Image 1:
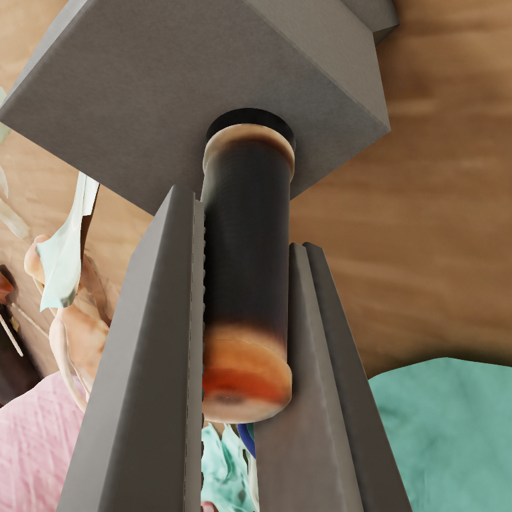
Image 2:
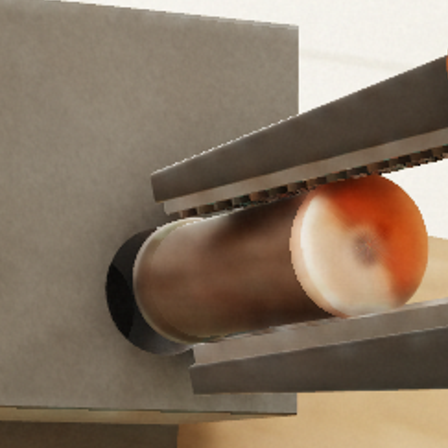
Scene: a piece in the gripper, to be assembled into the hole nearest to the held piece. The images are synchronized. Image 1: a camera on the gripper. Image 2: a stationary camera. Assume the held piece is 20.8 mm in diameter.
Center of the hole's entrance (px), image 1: (250, 144)
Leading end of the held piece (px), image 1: (249, 157)
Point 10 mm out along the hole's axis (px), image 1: (248, 172)
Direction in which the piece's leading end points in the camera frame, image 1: [0.04, -0.70, 0.71]
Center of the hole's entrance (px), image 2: (163, 291)
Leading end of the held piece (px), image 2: (187, 282)
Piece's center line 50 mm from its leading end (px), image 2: (338, 251)
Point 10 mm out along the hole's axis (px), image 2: (190, 285)
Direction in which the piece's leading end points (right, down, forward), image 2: [-0.36, 0.01, 0.93]
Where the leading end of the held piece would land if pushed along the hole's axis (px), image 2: (170, 286)
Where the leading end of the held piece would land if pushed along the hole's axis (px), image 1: (251, 140)
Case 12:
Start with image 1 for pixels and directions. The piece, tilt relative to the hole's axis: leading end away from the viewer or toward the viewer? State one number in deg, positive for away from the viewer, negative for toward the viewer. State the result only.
-1
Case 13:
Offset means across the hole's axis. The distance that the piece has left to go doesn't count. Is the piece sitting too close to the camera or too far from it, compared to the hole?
Too close
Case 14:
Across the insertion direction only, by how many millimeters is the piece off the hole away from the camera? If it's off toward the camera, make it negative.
-1.5 mm
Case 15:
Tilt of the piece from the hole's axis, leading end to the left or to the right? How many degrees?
0°
